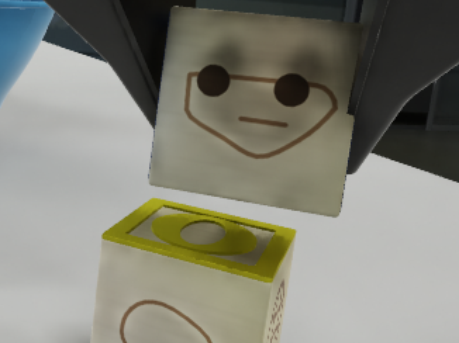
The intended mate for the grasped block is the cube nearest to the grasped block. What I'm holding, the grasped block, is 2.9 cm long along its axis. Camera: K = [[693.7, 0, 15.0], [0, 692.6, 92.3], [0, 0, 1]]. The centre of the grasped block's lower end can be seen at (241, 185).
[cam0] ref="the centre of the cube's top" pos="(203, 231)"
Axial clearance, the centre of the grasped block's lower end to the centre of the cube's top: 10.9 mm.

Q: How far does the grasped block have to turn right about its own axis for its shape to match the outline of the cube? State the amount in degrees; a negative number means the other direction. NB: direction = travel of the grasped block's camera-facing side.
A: -9.7
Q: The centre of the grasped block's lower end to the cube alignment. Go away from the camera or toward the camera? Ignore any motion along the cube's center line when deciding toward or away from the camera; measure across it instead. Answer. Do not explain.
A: away
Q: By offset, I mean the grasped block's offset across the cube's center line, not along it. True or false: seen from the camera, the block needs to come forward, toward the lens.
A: False
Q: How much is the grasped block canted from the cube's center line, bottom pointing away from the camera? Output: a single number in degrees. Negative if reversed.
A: -3.7
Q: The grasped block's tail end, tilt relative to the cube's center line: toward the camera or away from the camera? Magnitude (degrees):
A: 3.7 deg away
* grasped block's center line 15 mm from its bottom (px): (253, 100)
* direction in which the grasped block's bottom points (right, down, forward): [-0.11, 0.99, 0.09]
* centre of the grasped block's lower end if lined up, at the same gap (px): (210, 174)
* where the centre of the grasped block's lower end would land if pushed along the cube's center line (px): (233, 244)
